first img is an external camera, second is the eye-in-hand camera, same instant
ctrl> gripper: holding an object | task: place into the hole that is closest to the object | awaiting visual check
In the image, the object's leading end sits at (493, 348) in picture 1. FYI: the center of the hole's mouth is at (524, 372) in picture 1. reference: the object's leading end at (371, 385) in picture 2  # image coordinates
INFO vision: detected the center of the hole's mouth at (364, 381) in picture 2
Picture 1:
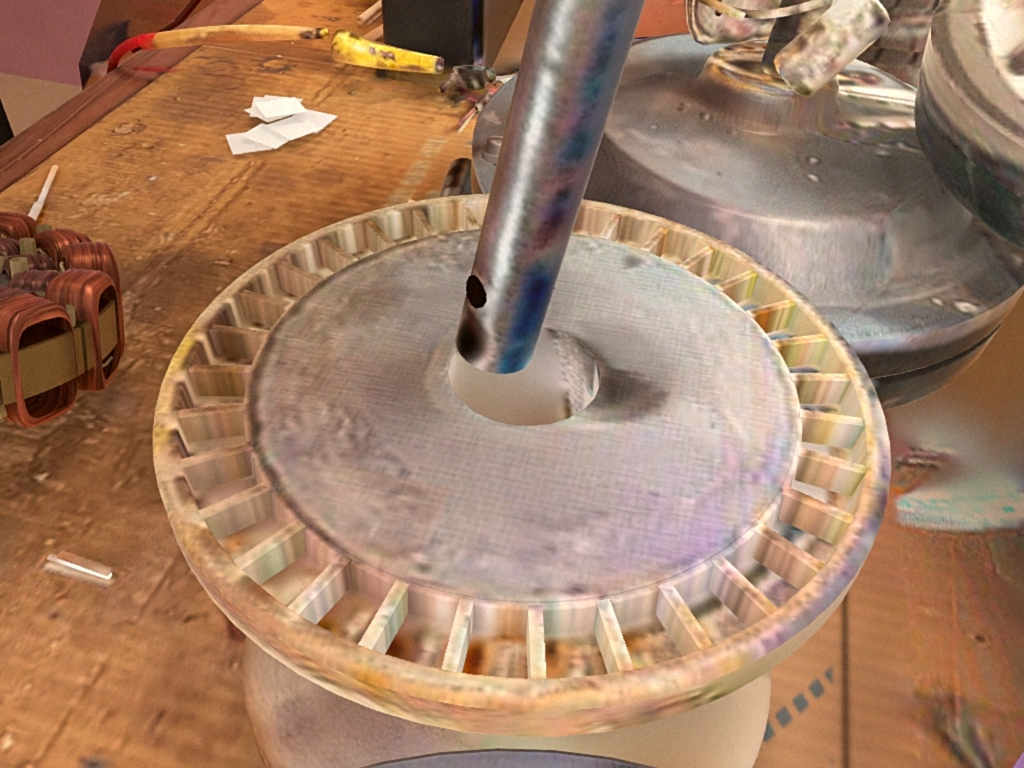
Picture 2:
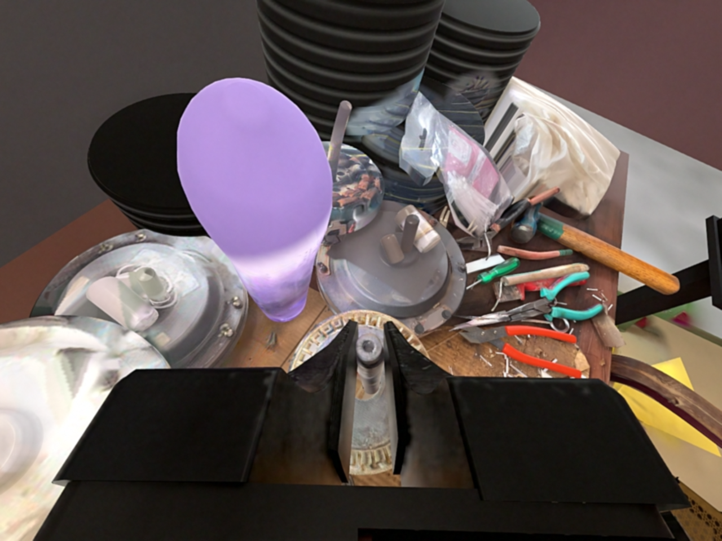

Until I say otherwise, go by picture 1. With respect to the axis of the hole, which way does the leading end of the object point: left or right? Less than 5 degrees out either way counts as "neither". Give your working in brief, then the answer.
Leading end at (493, 348)
50 mm back along its center line: (567, 80)
If it were straight, that would be at (501, 72)
The difference has a component of 66.4 px right
At about 7.18 px/mm, that's 66.4 / 7.18 = 9.2 mm
Its back end leans asin(9.2 / 50) = 11° that way, so its leading end points left
Answer: left
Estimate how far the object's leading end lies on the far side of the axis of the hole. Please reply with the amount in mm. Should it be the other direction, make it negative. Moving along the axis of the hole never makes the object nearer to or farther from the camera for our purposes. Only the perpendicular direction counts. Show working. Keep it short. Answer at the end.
Leading end at (493, 348), hole at (524, 372)
Gap along the axis ≈ 4.2 mm
Pushed straight in, it lands at (493, 366)
Its miss has a component of 4.5 px away from the camera
Scale that way ≈ 3.66 px/mm
Offset = 4.5 / 3.66 = 1.2 mm
Answer: 1.2
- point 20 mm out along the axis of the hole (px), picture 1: (530, 280)
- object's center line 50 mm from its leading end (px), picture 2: (370, 373)
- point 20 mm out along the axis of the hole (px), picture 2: (368, 379)
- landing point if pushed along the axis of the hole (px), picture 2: (370, 385)
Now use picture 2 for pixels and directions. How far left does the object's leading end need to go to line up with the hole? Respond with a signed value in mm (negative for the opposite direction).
5.1
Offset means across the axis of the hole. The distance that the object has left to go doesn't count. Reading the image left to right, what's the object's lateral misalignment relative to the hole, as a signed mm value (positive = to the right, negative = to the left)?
+5.1 mm
